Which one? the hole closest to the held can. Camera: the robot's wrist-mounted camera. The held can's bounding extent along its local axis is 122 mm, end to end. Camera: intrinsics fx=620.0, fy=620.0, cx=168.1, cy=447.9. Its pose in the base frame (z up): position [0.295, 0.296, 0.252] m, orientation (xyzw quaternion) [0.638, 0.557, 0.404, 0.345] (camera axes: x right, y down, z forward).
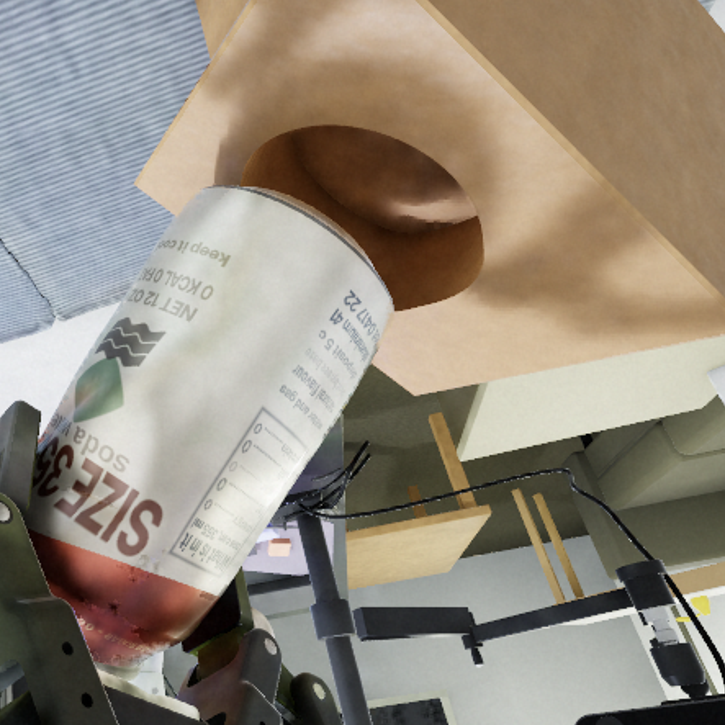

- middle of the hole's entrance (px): (353, 234)
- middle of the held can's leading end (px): (302, 253)
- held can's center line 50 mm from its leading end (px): (203, 400)
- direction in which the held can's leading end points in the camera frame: [0.56, -0.83, 0.03]
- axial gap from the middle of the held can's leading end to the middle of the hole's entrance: 9.7 mm
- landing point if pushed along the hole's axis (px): (316, 226)
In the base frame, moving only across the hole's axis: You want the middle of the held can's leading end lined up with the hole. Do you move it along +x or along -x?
-x
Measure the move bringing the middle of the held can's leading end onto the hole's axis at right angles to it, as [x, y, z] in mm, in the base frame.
[-1.9, 8.6, 6.6]
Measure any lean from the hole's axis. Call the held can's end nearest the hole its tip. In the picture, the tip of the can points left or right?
right
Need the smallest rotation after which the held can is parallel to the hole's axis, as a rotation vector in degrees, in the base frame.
[-8, -8, -5]
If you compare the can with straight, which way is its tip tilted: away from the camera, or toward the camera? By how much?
Toward the camera, 11 degrees
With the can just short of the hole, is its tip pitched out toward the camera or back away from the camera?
Out toward the camera
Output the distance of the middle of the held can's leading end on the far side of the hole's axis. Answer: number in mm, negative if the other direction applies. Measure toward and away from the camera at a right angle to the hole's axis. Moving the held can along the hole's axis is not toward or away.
+3.8
